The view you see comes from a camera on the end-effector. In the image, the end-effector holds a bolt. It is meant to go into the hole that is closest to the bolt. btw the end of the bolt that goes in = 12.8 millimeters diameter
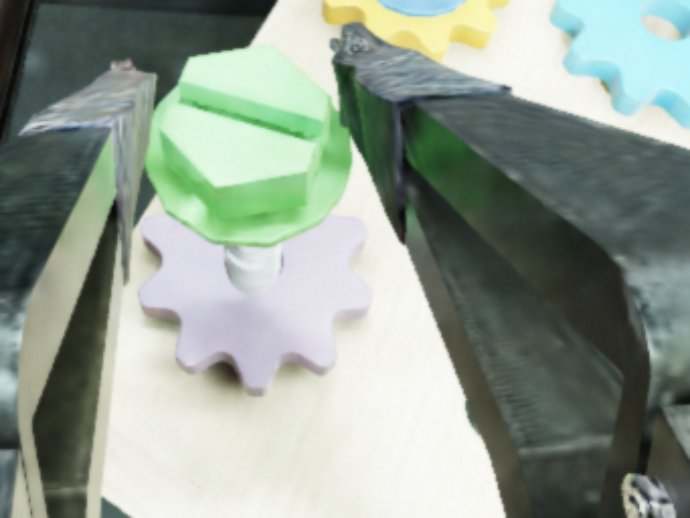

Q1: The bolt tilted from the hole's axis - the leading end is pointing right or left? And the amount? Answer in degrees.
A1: Right, 1°
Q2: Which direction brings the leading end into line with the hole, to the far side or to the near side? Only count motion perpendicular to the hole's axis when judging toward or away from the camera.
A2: Far side
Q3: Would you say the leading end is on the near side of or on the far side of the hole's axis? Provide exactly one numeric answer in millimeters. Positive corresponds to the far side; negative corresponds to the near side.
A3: -8.9
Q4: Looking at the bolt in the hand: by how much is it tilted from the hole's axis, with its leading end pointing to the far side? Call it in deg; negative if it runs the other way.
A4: -4
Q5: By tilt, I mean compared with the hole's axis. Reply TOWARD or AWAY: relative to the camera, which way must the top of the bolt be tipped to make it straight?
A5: TOWARD
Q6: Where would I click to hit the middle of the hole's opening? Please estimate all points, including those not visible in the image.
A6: (253, 259)
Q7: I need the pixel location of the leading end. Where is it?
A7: (253, 269)
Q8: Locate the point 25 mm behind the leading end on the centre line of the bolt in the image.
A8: (250, 214)
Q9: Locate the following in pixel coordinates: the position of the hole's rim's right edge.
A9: (283, 260)
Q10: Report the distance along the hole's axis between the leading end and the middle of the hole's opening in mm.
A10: 20.9 mm
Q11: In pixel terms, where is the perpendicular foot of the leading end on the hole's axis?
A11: (253, 226)
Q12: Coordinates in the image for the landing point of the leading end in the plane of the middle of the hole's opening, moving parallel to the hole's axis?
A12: (253, 299)
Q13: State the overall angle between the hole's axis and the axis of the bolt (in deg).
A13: 5°
